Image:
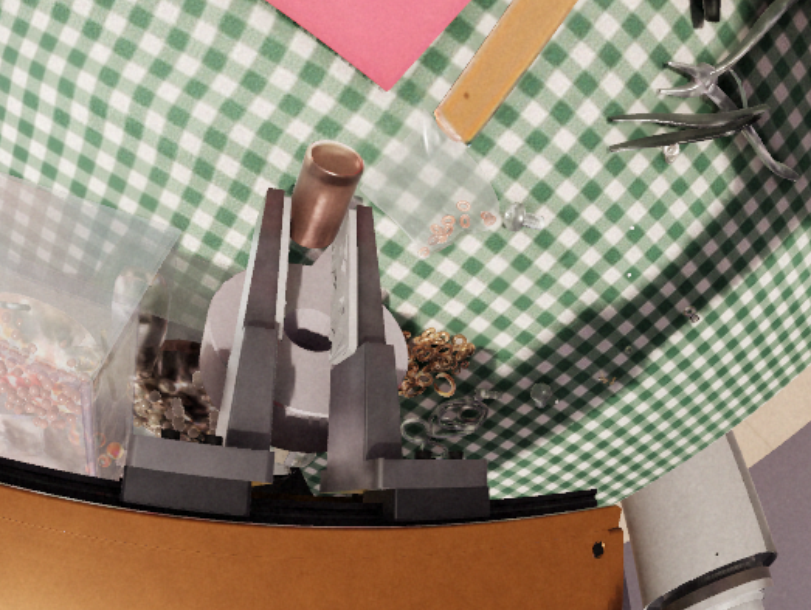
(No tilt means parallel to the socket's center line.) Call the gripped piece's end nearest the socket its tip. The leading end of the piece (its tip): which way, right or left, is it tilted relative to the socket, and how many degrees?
Left, 2.1°
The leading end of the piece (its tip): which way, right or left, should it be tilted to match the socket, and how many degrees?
Right, 2.1°
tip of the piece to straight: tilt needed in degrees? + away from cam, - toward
-9.2°
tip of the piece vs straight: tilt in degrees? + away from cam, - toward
+9.2°
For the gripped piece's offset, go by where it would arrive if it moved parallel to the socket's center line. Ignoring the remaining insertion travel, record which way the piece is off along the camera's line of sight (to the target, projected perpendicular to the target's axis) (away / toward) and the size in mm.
Away, 4.6 mm
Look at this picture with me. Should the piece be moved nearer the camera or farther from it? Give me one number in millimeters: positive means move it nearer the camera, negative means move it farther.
+4.6 mm
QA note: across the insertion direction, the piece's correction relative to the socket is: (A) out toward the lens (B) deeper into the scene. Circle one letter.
A
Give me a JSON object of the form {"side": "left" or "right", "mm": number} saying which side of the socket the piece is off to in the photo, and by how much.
{"side": "left", "mm": 10.6}
